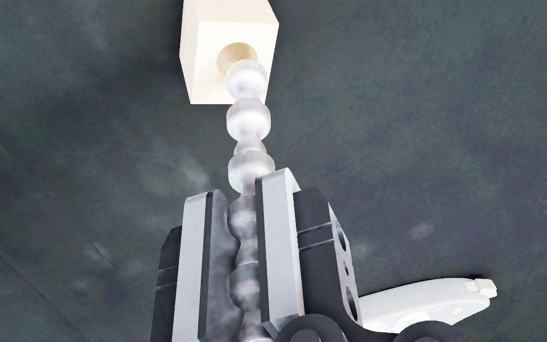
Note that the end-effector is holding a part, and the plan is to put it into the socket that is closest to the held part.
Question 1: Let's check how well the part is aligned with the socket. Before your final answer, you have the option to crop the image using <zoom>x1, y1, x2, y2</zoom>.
<zoom>160, 0, 360, 200</zoom>
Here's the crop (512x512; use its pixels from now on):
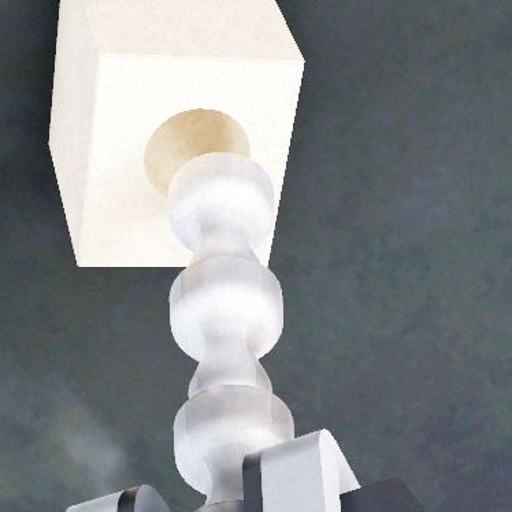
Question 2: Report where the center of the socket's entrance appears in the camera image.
[197, 156]
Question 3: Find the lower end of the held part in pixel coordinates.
[221, 191]
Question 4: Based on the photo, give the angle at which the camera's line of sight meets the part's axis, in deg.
39
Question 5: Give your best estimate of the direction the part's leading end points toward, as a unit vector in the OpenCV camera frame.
[-0.06, -0.73, 0.68]
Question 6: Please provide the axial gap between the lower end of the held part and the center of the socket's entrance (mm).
9.9
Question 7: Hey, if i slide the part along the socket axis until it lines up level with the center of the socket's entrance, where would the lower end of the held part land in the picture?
[203, 143]
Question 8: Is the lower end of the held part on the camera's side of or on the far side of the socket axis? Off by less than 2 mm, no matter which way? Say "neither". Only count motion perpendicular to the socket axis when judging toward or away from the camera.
neither
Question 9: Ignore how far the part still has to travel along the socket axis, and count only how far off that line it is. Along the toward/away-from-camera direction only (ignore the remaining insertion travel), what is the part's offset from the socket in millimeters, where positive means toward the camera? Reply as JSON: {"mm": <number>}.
{"mm": 1.3}
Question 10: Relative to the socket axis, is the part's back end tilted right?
No
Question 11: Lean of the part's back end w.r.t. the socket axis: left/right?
Left
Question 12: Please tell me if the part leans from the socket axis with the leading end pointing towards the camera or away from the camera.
Towards
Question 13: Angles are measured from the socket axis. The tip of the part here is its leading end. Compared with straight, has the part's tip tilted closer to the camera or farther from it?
Closer to the camera.
